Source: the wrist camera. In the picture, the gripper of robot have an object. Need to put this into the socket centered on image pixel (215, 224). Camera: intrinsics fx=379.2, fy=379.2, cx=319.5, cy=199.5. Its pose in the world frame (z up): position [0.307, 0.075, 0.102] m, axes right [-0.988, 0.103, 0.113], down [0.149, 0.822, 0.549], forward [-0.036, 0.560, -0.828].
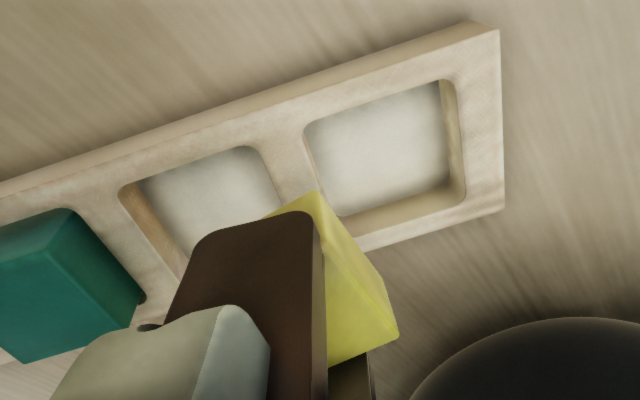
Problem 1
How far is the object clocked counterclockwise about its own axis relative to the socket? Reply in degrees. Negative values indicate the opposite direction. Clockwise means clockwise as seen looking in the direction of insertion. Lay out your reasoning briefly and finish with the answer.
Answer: Across its leading end, its midline runs from (234, 296) to (353, 236)
Matched to the socket, that would run from (225, 286) to (359, 248)
So it's rolled about 14° counterclockwise
=> 14
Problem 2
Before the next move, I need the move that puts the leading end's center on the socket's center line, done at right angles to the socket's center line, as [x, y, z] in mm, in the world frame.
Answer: [20.3, 1.7, 0.0]
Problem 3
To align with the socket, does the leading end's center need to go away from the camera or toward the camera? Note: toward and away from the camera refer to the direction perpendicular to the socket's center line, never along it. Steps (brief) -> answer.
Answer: Leading end at (291, 267), socket at (215, 224)
Gap along the axis ≈ 23.6 mm
Pushed straight in, it lands at (286, 208)
Its miss has a component of 19.6 px toward the camera
Scale that way ≈ 2.9 px/mm
Offset = 19.6 / 2.9 = 6.8 mm
=> Away
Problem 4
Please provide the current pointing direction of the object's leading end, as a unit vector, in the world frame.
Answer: [-0.02, -0.02, -1.00]
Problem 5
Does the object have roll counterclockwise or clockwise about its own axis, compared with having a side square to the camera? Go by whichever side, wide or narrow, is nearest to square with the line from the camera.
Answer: Counterclockwise
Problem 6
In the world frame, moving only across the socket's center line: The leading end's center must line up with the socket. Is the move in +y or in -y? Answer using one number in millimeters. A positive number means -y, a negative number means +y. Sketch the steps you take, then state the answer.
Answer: Move right ≈ -19.3 mm, along [-0.97, 0.25, 0.00]
Move away from the camera ≈ 6.8 mm, along [0.25, 0.97, 0.00]
y: -19.3 × 0.25 + 6.8 × 0.97 = 1.8 mm
=> -1.8
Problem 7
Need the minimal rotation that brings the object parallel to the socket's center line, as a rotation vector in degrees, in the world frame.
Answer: [1, -1, 0]
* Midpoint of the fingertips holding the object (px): (297, 297)
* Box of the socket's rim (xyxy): [109, 141, 304, 290]
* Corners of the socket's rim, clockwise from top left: (109, 189), (253, 141), (304, 254), (185, 290)
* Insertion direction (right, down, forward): [-0.11, -0.55, 0.83]
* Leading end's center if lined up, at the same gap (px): (204, 287)
